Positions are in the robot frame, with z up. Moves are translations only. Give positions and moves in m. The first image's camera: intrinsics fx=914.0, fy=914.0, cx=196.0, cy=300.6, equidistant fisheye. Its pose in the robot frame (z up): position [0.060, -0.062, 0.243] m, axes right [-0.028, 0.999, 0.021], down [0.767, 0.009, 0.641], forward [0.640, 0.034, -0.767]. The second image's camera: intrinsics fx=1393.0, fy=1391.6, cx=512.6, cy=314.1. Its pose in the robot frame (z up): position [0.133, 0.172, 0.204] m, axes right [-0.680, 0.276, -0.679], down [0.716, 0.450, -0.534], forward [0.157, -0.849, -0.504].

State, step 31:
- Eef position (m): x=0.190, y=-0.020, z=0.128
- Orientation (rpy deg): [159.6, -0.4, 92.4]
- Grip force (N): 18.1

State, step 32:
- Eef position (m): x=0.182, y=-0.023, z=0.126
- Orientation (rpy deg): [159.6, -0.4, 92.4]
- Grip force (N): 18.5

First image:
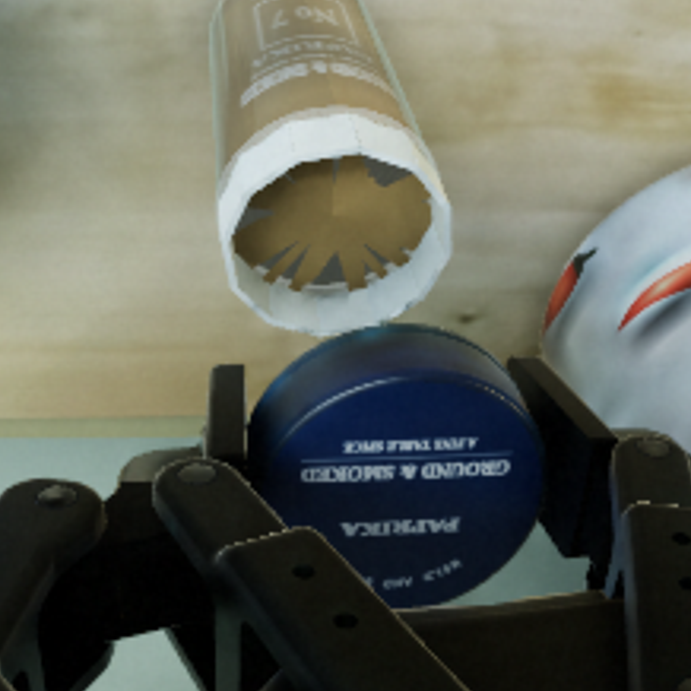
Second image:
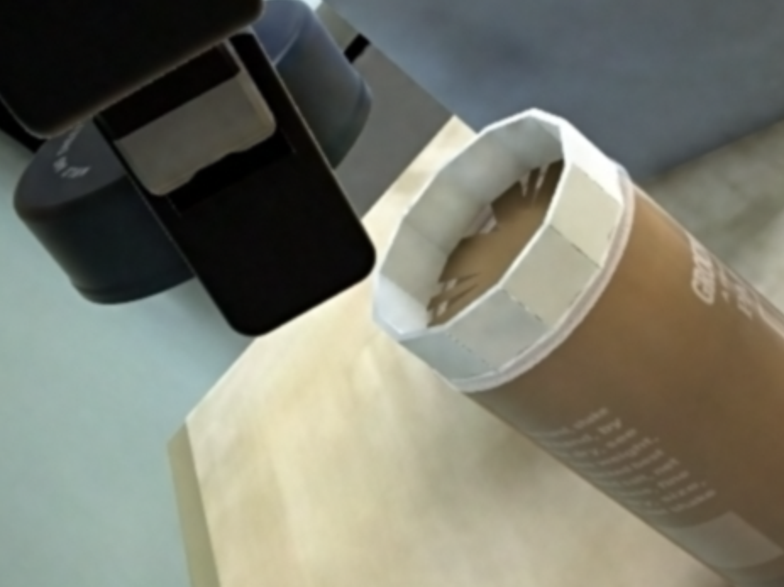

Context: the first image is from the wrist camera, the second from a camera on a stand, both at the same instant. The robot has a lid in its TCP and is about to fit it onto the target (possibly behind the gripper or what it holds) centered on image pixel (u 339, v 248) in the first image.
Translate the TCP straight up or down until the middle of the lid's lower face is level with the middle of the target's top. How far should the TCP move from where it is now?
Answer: x=0.000, y=0.000, z=-0.036
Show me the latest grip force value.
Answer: 18.5 N
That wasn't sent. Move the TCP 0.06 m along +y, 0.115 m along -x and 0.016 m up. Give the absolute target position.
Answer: x=0.067, y=0.037, z=0.142
